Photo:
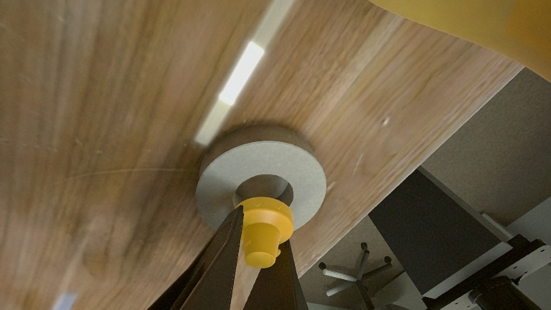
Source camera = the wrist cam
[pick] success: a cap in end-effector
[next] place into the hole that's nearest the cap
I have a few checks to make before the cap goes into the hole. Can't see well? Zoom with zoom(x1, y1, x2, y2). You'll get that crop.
zoom(200, 130, 330, 260)
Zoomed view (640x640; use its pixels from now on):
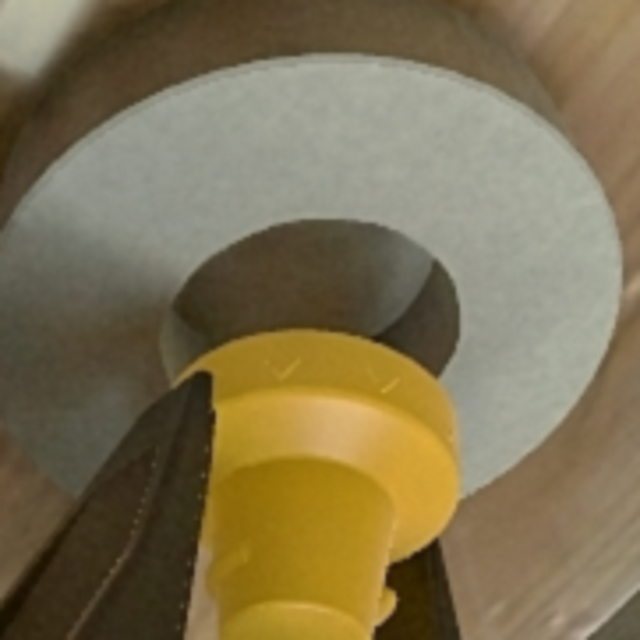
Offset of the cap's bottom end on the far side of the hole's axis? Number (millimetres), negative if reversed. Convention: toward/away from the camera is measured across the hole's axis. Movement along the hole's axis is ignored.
+5.9
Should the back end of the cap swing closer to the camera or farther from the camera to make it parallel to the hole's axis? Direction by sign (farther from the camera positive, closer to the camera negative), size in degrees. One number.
-4
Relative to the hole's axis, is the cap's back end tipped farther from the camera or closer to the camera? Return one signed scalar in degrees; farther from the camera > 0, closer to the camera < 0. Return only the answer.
+4
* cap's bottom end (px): (310, 430)
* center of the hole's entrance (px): (314, 339)
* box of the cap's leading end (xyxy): [164, 329, 457, 516]
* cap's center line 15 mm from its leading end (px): (303, 526)
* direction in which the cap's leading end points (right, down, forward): [0.02, -0.60, 0.80]
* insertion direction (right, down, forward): [-0.16, -0.53, 0.83]
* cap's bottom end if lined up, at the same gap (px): (324, 397)
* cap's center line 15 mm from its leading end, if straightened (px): (324, 519)
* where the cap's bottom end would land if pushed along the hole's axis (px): (301, 371)
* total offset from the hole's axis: 6.4 mm
